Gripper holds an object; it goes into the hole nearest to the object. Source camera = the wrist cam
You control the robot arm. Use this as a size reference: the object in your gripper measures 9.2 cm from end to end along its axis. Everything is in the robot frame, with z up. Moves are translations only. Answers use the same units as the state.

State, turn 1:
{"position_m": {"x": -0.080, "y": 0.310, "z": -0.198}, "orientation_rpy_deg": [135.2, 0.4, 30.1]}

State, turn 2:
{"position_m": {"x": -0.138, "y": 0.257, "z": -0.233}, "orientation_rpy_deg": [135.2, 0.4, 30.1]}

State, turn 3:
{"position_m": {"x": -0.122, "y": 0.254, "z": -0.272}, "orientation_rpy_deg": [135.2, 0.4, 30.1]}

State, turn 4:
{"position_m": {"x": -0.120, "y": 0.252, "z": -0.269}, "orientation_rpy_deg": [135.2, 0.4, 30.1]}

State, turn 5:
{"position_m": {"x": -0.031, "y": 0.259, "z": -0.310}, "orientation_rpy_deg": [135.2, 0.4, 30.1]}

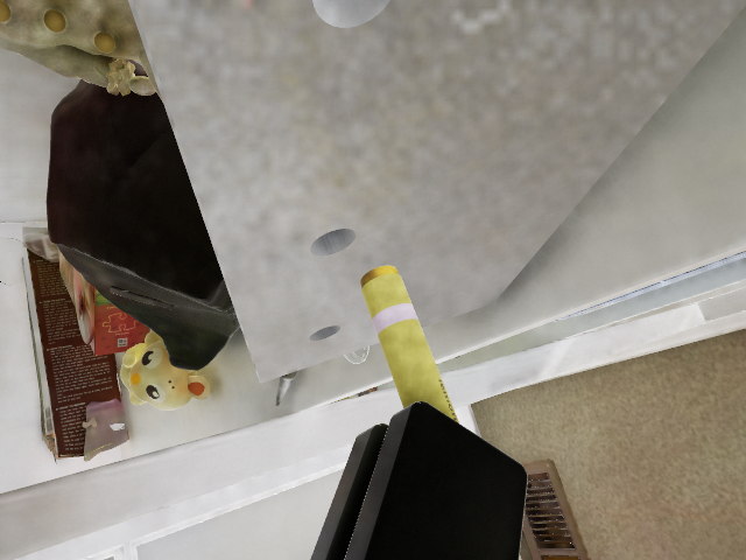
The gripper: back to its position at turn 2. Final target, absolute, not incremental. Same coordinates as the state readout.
{"x": -0.138, "y": 0.257, "z": -0.233}
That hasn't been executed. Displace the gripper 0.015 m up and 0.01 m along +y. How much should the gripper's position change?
{"x": 0.000, "y": 0.010, "z": 0.015}
